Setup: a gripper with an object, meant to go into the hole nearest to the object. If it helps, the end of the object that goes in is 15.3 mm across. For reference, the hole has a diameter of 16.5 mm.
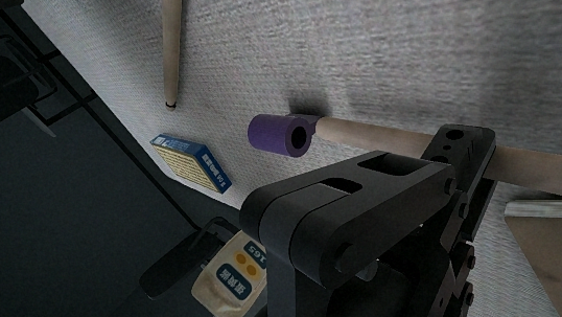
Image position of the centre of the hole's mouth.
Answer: (299, 137)
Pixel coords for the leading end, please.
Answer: (320, 126)
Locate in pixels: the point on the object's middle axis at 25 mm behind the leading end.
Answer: (350, 132)
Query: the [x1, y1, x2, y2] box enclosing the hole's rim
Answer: [291, 126, 306, 149]
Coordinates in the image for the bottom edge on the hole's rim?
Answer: (297, 149)
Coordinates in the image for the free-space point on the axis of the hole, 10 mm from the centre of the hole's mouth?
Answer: (309, 139)
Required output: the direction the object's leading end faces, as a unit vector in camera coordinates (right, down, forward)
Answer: [-0.69, -0.15, 0.71]
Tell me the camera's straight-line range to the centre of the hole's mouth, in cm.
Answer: 21.3 cm
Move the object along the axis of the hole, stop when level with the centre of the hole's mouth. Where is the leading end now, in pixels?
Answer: (298, 124)
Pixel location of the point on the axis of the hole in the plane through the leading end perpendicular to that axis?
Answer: (320, 141)
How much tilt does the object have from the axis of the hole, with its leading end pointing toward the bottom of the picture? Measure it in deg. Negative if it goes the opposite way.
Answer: -3
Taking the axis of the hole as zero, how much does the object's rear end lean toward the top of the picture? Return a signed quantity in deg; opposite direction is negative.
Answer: -3
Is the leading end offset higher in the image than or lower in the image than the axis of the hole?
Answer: higher
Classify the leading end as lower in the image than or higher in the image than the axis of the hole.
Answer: higher
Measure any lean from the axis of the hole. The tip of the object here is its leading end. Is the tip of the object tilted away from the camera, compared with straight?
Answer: Yes
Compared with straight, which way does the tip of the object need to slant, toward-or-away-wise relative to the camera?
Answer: Toward the camera
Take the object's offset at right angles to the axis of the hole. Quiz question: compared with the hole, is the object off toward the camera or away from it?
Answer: Toward it
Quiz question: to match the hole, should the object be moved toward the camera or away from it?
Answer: Away from it
